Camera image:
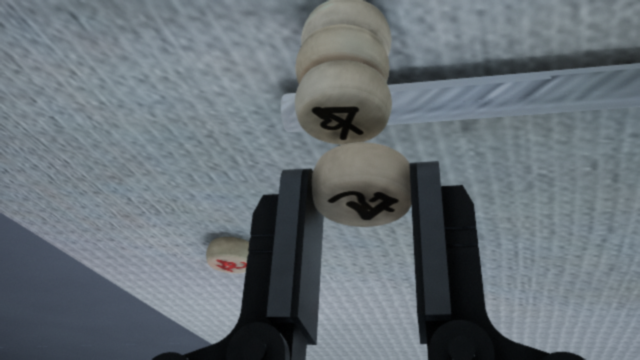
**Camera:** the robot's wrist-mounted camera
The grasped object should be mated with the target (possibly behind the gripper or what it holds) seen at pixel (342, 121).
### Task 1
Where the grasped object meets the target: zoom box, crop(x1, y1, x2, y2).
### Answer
crop(250, 30, 480, 260)
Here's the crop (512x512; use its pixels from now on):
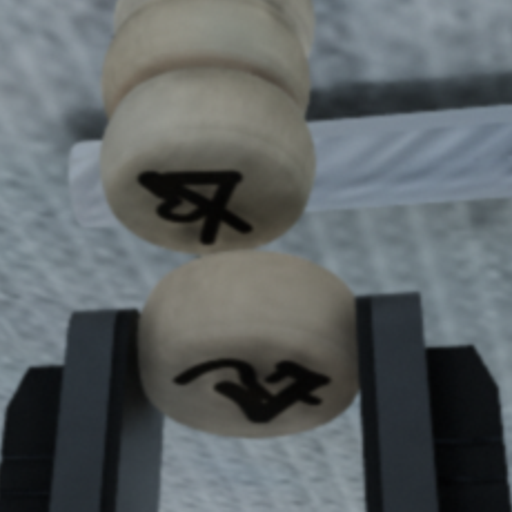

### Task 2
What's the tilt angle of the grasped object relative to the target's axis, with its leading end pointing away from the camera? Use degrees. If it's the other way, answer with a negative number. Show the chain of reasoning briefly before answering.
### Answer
If it were straight, the grasped object would be seen about 58° from end-on
It's seen about 57° from end-on
Its rear end leans 58 - 57 = 1° closer to the camera, so its leading end points farther from the camera
So: 1

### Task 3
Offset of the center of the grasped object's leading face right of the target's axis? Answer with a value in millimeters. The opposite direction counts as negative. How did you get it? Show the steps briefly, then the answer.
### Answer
Leading end at [251, 305], target at [205, 203]
Gap along the axis ≈ 12.6 mm
Pushed straight on, it lands at [254, 213]
Its miss has a component of 49.4 px right
Scale that way ≈ 8.63 px/mm
Offset = 49.4 / 8.63 = 5.7 mm
So: 5.7

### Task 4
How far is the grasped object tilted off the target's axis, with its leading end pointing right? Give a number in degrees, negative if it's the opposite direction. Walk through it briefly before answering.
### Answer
Leading end at [251, 305]
10 mm back along its center line: [250, 383]
If it were straight, that would be at [249, 384]
The difference has a component of 0.7 px right
At about 9.31 px/mm, that's 0.7 / 9.31 = 0.1 mm
Its rear end leans asin(0.1 / 10) = 1° that way, so its leading end points left
So: -1
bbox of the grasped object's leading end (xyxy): [145, 243, 359, 359]
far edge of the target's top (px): [204, 260]
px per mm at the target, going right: 8.7
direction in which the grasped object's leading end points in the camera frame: [0.05, -0.85, 0.53]
